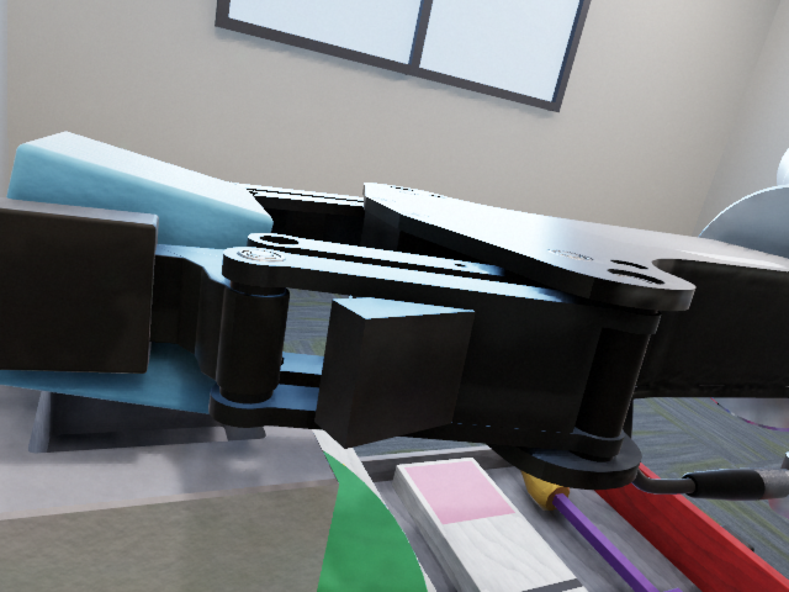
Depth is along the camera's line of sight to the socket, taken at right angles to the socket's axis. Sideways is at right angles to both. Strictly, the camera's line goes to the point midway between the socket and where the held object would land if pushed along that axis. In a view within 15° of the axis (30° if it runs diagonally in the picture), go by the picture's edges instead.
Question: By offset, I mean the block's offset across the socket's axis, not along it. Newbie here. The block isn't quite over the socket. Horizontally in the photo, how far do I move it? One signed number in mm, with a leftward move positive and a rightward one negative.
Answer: -6.4 mm
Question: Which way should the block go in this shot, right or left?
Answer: It should go right.
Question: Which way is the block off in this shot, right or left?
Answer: It's off to the left.
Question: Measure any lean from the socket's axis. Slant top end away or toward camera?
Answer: toward
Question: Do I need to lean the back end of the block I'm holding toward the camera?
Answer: Yes.
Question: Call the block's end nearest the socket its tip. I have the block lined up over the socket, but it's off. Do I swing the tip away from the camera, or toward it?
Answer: Away from the camera.
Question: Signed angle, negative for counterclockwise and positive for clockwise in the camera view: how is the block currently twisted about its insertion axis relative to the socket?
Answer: 4°
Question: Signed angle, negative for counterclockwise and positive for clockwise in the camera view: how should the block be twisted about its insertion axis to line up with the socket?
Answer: -4°
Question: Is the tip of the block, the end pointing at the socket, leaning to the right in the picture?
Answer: No
